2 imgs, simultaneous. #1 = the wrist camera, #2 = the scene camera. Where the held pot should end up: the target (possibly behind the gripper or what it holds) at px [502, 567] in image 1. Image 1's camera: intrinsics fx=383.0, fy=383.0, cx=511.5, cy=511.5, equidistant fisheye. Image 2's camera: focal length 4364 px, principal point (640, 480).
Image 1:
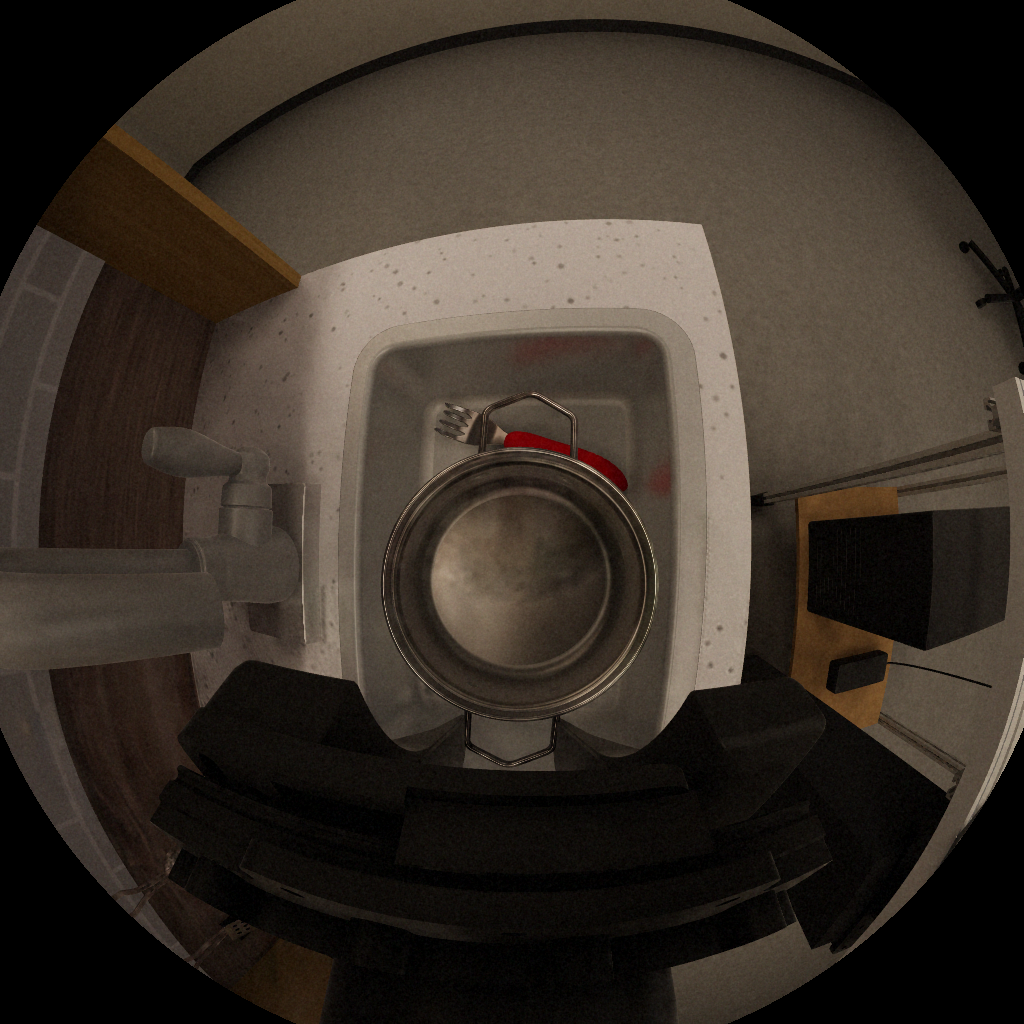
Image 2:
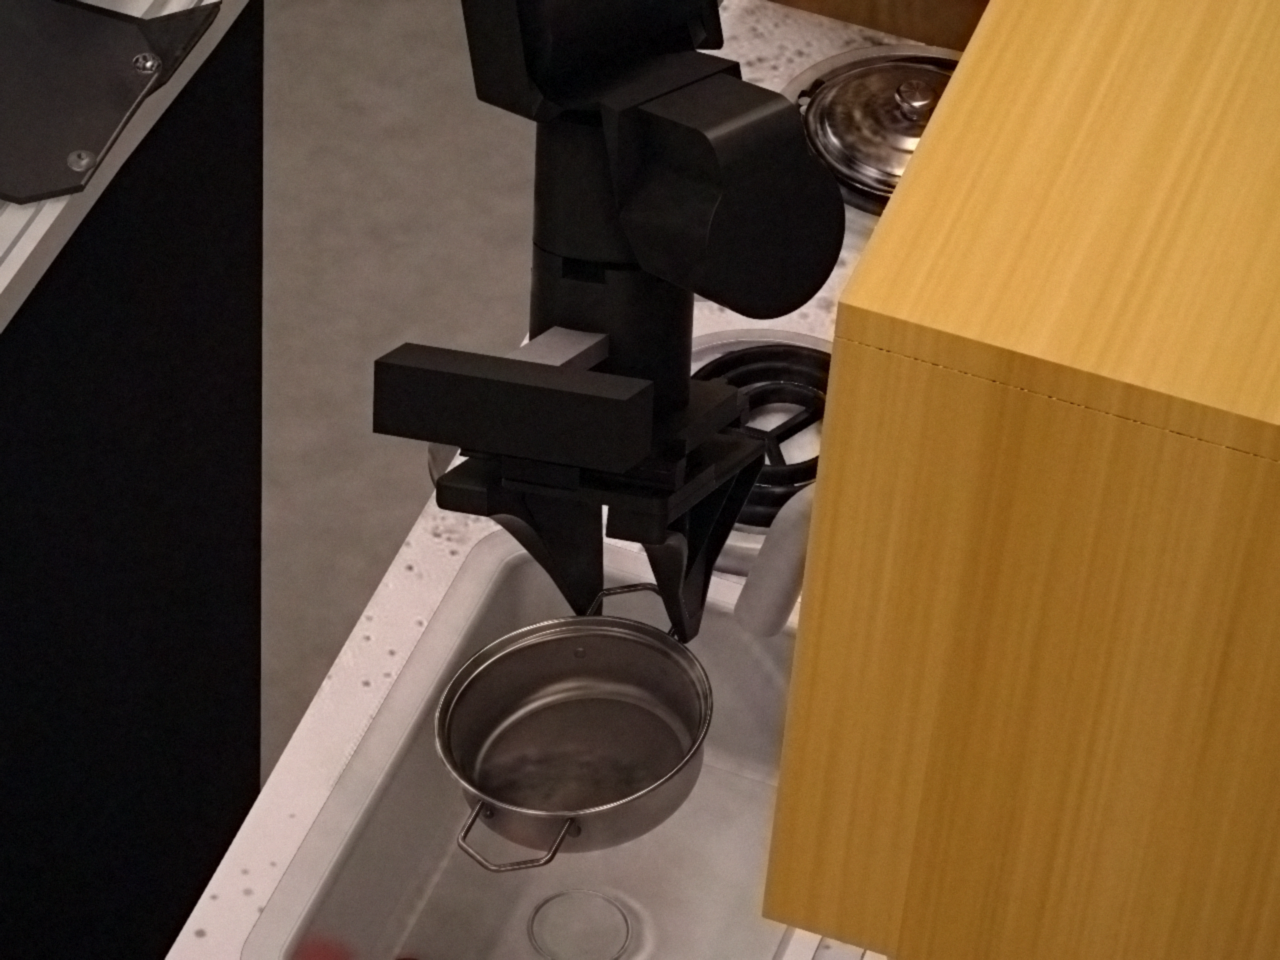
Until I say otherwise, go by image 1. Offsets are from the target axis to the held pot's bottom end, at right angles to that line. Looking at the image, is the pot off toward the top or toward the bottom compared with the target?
It's off toward the bottom of the image.
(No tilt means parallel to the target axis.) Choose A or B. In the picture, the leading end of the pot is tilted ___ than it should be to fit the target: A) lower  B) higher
A
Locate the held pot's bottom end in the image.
(519, 581)
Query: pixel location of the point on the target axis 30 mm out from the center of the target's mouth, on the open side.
(485, 573)
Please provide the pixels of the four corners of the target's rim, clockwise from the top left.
(372, 349), (664, 329), (648, 789), (366, 753)
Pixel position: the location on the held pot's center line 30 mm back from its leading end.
(520, 589)
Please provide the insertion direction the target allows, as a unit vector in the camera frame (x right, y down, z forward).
[0.18, 0.06, 0.98]
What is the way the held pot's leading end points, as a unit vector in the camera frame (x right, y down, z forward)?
[0.01, 0.09, 1.00]
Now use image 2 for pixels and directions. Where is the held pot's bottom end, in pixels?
(583, 771)
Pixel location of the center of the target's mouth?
(603, 814)
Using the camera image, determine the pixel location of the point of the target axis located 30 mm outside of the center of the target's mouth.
(608, 757)
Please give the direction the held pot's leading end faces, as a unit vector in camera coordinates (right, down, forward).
[0.12, 0.74, 0.66]
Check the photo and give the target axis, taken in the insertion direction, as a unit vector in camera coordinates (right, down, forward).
[-0.06, 0.72, 0.69]
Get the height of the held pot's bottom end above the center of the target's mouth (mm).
13.2 mm
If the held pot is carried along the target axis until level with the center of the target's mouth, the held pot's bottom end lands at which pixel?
(581, 796)
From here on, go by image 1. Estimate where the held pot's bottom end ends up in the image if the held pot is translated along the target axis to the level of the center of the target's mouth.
(524, 578)
